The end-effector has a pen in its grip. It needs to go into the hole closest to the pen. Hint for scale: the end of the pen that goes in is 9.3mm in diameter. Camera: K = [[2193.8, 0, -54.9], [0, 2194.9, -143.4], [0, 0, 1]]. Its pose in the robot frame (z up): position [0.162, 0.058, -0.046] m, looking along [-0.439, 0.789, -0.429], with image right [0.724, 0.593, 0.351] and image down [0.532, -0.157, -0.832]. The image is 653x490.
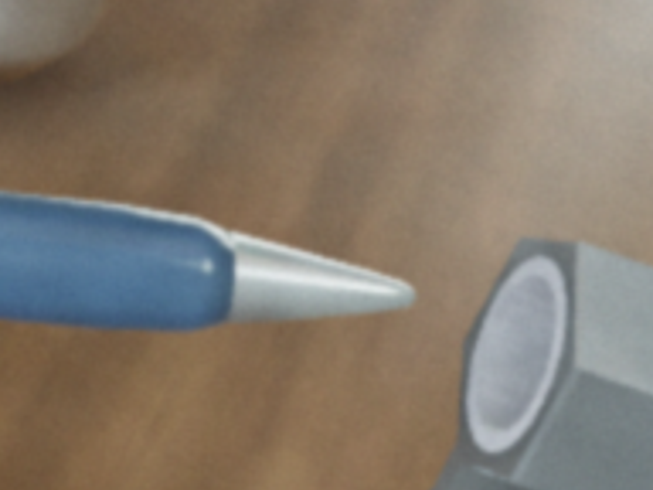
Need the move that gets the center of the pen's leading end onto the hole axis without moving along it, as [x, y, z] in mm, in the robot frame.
[0.2, -0.3, -1.6]

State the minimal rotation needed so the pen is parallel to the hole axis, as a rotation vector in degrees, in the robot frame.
[-8, 12, -3]

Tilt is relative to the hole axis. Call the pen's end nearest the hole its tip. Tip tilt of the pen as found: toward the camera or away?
As found, the tip is tilted 5.2° toward the camera.

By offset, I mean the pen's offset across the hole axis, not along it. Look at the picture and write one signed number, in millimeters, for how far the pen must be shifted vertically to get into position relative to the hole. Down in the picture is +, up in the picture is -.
+2 mm

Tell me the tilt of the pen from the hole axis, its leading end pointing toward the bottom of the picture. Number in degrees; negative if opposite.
-13.6

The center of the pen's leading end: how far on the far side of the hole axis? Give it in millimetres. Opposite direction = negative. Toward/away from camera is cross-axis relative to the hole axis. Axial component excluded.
-1

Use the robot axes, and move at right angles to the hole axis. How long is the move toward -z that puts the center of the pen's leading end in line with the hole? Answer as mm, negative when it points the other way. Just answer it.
2

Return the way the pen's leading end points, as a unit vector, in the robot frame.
[0.76, 0.60, 0.24]

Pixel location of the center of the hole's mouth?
[515, 353]

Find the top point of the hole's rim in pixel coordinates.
[539, 274]

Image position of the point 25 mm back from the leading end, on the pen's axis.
[99, 265]

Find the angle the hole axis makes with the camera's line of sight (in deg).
66.6°

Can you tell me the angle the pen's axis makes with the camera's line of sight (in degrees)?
74.8°

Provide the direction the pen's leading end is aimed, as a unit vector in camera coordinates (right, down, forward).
[0.99, 0.11, 0.04]

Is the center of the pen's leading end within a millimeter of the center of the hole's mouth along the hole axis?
no

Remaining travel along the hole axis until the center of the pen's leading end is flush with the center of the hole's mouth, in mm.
9 mm

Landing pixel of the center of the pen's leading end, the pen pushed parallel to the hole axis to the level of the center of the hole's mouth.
[523, 334]

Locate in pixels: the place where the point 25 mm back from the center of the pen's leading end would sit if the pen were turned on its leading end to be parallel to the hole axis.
[120, 192]
